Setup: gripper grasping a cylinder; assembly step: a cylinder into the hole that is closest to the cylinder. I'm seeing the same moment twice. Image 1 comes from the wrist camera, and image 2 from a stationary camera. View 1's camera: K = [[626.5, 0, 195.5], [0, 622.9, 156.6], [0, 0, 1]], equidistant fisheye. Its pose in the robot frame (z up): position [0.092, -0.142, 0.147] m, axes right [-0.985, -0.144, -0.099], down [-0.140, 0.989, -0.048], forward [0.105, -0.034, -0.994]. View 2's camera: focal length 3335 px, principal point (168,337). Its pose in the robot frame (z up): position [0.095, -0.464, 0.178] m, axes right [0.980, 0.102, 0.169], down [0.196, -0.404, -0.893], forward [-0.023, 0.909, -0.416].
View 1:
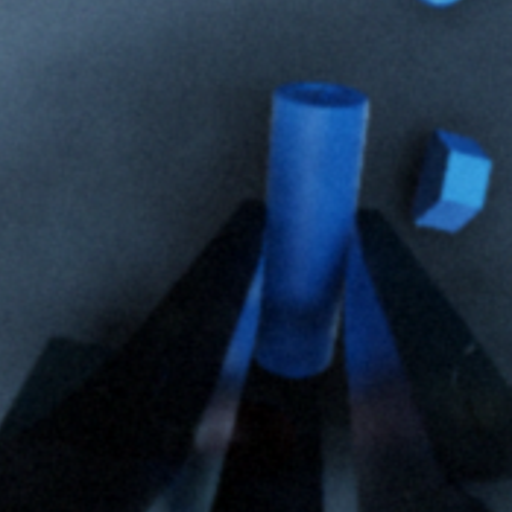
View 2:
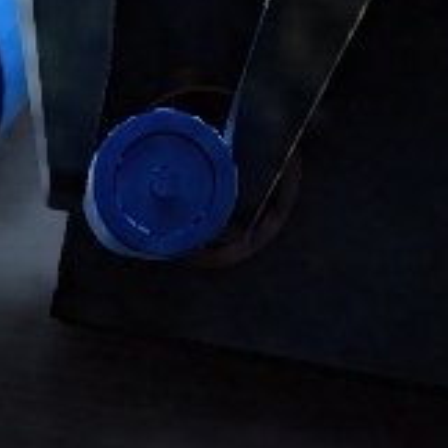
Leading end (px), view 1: (291,356)
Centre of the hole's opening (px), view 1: (248,433)
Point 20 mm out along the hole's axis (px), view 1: (264,356)
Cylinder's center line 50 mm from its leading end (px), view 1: (320,94)
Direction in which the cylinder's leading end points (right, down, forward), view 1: [-0.02, 0.93, 0.37]
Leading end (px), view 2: (146,195)
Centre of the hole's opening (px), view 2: (201,168)
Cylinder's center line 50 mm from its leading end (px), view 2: (165,184)
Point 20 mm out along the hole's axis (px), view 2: (198,164)
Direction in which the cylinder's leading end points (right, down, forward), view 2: [-0.04, -0.02, 1.00]
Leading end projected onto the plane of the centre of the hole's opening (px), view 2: (151,197)
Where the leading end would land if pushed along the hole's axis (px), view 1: (276,421)
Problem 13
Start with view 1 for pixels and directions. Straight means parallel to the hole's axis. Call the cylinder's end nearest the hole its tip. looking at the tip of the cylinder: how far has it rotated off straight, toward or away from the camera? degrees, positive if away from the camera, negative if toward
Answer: +2°
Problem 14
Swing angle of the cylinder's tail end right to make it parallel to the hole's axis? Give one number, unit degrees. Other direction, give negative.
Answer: 4
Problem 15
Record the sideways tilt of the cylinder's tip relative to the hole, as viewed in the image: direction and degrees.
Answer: Right, 4°
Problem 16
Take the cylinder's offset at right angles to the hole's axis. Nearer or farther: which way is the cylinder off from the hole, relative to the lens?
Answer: Farther
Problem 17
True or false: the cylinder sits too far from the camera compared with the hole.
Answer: True
